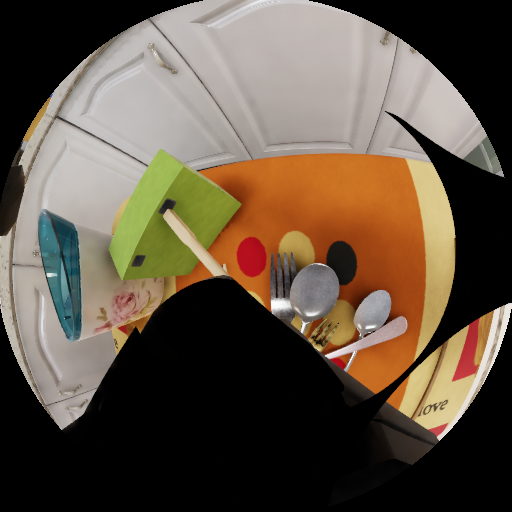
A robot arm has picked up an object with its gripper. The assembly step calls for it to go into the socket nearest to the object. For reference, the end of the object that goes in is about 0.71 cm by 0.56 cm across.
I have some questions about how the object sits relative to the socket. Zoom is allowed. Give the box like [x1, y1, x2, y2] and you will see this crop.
[120, 160, 220, 260]
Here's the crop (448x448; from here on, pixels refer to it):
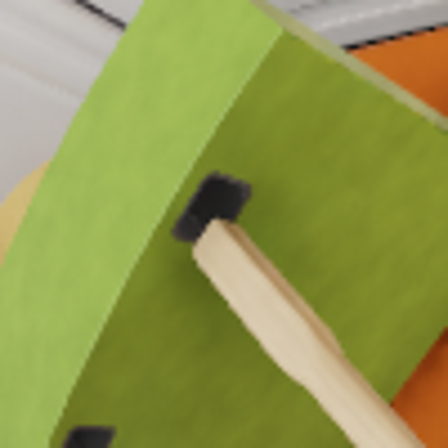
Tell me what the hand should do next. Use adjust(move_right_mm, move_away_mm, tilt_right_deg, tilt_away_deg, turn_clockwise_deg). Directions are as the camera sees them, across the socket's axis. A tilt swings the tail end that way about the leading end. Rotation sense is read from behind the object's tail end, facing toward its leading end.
adjust(2.4, -1.8, 0, 0, 0)
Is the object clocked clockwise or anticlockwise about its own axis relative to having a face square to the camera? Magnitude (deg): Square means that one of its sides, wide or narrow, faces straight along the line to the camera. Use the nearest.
Hard to tell from this view: somewhere between 17° anticlockwise and 48° anticlockwise. I'd look again from closer, or from another side.
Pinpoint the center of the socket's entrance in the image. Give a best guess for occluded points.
(212, 211)
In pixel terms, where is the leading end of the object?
(212, 237)
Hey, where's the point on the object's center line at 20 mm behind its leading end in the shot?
(280, 319)
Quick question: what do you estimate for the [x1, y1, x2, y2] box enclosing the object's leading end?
[187, 212, 238, 260]
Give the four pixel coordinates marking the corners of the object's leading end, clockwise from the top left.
(211, 212), (238, 221), (214, 260), (187, 253)
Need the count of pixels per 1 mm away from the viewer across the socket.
4.8
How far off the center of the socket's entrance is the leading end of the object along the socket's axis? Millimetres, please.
2.4 mm
